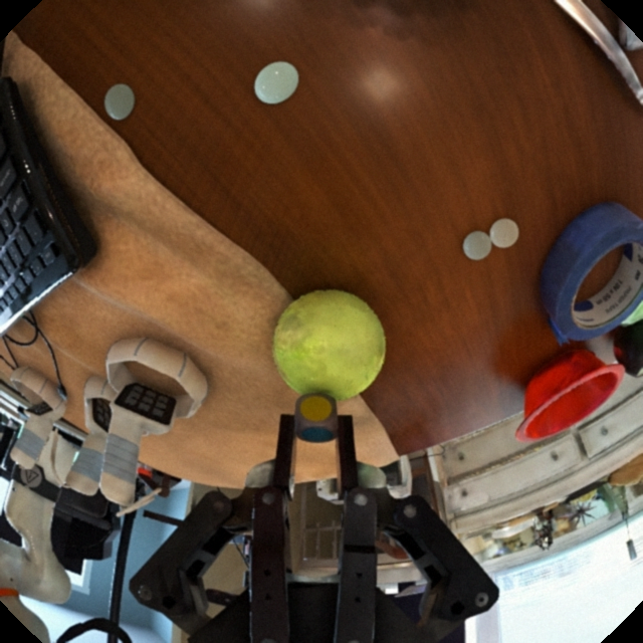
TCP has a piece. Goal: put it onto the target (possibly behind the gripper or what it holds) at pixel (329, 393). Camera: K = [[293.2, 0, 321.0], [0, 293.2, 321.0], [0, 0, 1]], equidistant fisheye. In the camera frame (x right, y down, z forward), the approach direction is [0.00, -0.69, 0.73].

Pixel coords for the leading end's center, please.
[316, 402]

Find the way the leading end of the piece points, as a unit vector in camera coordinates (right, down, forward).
[-0.01, -0.64, 0.77]

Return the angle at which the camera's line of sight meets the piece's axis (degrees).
56

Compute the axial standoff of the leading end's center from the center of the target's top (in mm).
3.0

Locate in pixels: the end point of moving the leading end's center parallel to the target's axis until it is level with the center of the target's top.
[316, 397]

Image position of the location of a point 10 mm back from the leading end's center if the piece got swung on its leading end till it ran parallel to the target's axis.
[316, 419]

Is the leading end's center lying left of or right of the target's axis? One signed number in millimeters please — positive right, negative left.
-6.8

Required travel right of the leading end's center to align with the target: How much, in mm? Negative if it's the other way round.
6.8

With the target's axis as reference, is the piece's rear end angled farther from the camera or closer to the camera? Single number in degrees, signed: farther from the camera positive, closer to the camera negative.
-3

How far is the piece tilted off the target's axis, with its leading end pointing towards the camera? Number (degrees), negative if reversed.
-3

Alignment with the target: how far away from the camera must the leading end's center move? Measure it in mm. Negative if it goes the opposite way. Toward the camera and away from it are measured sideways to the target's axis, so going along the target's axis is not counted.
-4.3

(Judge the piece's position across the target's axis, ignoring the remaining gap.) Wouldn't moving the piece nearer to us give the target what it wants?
Yes
